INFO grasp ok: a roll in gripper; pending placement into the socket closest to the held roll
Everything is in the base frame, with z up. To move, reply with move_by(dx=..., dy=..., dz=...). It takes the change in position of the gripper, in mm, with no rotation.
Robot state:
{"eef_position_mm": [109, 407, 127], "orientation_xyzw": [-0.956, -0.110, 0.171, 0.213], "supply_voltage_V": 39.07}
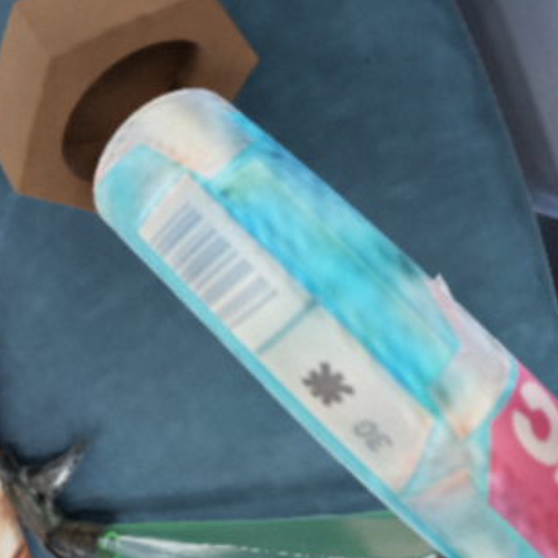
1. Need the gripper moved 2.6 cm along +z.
move_by(dx=0, dy=0, dz=26)
